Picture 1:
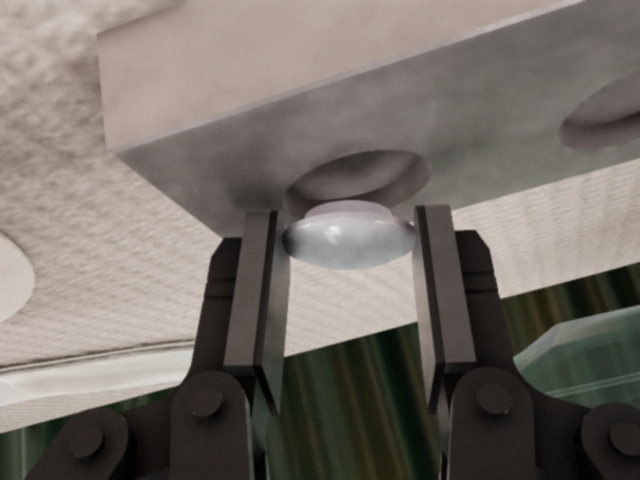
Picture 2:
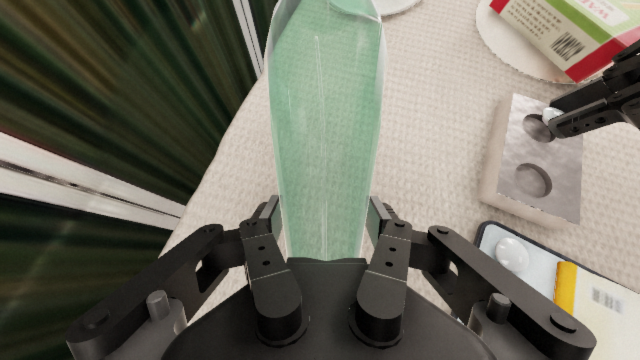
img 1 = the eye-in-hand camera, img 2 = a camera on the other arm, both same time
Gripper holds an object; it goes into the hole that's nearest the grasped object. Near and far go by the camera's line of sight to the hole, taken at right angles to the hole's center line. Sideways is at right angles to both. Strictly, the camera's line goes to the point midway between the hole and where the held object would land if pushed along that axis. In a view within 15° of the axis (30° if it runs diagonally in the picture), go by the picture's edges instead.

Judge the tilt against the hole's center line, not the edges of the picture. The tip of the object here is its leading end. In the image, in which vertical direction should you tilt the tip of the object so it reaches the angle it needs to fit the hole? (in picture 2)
Up

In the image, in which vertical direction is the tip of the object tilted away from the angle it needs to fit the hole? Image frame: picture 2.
Down

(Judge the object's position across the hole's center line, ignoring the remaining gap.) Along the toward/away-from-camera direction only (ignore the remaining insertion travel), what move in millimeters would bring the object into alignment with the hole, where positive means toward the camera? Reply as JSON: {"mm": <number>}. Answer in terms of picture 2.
{"mm": 5.1}

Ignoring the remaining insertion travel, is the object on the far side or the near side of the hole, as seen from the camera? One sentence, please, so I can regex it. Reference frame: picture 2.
It is on the far side.

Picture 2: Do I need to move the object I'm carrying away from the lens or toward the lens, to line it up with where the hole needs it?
I need to move it toward the lens.

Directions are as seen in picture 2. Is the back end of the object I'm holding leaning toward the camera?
No.
